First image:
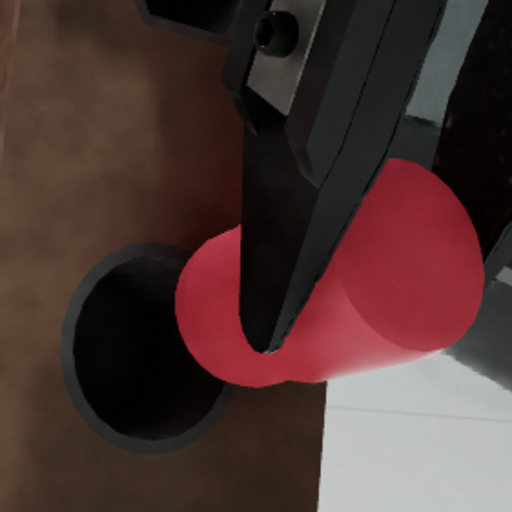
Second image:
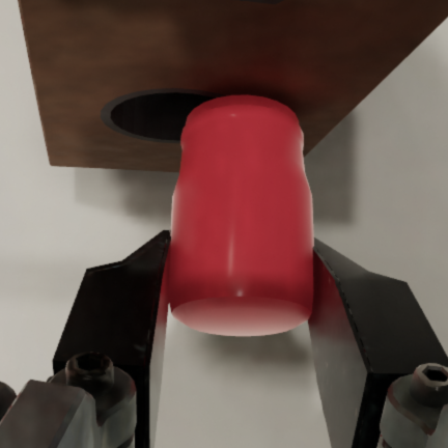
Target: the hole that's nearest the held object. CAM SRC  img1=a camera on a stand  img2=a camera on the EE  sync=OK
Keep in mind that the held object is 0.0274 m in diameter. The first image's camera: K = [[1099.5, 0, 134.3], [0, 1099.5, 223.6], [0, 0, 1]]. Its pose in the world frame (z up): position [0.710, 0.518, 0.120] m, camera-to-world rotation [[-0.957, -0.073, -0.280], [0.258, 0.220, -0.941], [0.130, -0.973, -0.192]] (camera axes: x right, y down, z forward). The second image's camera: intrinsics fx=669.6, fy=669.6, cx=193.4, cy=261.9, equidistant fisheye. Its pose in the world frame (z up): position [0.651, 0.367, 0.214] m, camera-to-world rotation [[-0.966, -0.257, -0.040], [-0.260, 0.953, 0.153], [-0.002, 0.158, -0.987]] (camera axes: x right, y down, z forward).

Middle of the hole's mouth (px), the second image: [177, 118]
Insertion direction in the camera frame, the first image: [-0.50, 0.08, 0.86]
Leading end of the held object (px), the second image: [242, 125]

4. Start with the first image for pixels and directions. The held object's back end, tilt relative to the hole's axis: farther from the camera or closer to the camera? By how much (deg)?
Closer, 1 deg
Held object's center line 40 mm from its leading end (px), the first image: [407, 253]
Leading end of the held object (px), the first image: [238, 311]
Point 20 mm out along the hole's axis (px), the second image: [174, 208]
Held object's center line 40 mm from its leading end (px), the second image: [241, 313]

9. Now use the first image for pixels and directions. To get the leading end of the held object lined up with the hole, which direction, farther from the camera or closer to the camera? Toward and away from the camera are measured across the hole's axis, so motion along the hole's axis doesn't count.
Closer

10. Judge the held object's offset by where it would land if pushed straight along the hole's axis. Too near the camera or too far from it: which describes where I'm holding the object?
Too far from it.
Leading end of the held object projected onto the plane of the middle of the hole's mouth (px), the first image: [226, 311]
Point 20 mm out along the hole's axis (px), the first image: [228, 350]
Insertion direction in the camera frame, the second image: [0.02, -0.99, 0.15]
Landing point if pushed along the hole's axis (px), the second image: [242, 111]

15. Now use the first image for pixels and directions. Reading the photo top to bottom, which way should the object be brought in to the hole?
Toward the bottom

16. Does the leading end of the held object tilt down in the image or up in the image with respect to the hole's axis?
Down
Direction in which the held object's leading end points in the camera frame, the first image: [-0.48, 0.26, 0.84]
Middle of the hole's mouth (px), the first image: [155, 347]

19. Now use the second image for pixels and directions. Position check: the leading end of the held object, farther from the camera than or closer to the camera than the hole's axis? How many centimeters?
Closer, 0.50 cm
